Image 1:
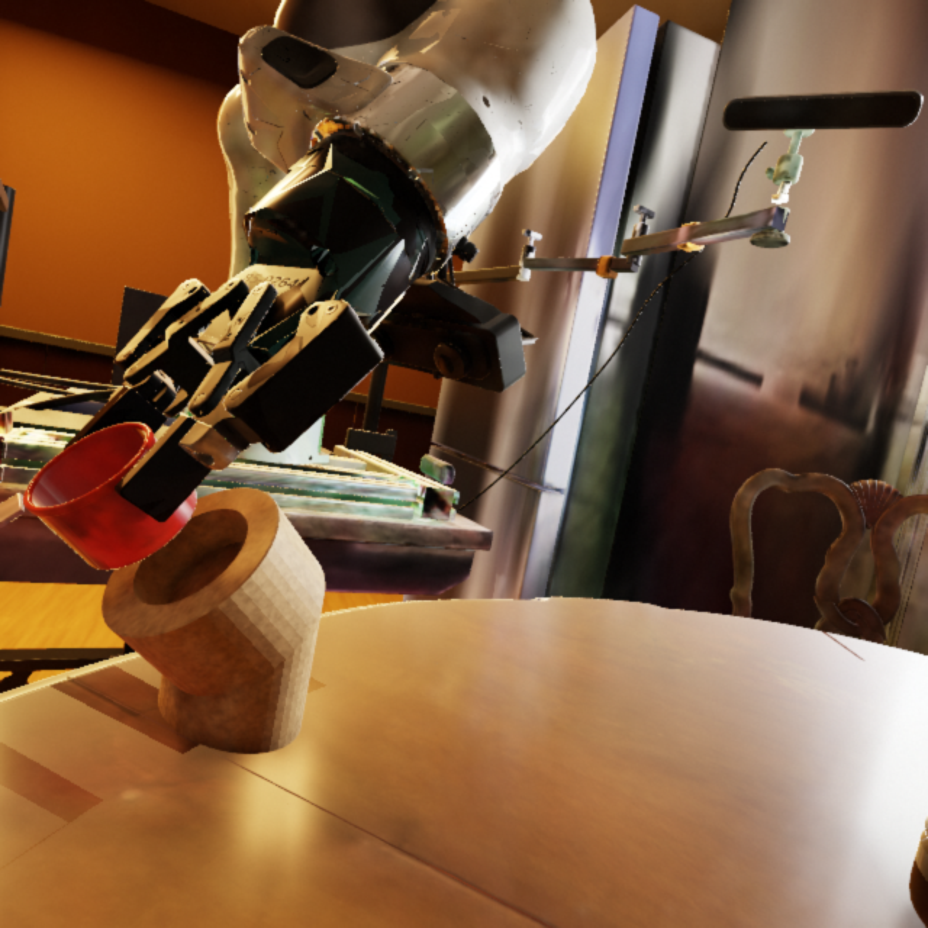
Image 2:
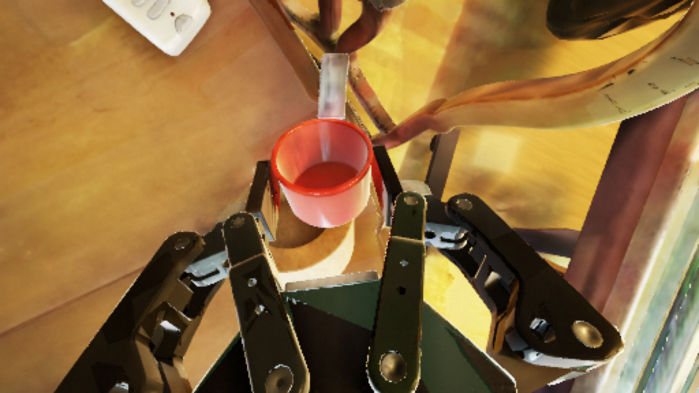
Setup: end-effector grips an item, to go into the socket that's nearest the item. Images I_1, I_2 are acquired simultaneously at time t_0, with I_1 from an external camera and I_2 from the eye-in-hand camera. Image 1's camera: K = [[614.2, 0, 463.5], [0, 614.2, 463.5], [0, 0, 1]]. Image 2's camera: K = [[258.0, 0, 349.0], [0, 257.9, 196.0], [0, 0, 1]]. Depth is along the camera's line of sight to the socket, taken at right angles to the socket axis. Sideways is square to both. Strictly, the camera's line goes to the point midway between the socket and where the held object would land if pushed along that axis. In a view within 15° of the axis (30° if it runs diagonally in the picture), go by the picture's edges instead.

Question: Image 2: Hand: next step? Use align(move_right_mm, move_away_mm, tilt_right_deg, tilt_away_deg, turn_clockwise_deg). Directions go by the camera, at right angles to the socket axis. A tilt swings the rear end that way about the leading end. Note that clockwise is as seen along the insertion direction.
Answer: align(-25.3, 0.1, 1, 0, 0)
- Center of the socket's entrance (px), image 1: (191, 553)
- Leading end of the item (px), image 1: (143, 524)
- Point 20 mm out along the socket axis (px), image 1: (161, 520)
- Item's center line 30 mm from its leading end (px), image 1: (97, 473)
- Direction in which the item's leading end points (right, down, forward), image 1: [0.29, 0.73, 0.62]
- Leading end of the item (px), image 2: (329, 191)
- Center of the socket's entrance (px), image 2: (291, 211)
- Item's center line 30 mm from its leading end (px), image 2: (323, 158)
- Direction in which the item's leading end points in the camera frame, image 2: [0.04, 0.56, 0.83]
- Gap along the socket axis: 10.7 mm
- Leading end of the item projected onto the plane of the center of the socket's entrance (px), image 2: (330, 201)
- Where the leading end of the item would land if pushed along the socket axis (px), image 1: (158, 541)
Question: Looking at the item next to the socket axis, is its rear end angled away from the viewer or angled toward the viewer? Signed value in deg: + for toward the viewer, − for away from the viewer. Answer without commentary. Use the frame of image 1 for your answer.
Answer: 1
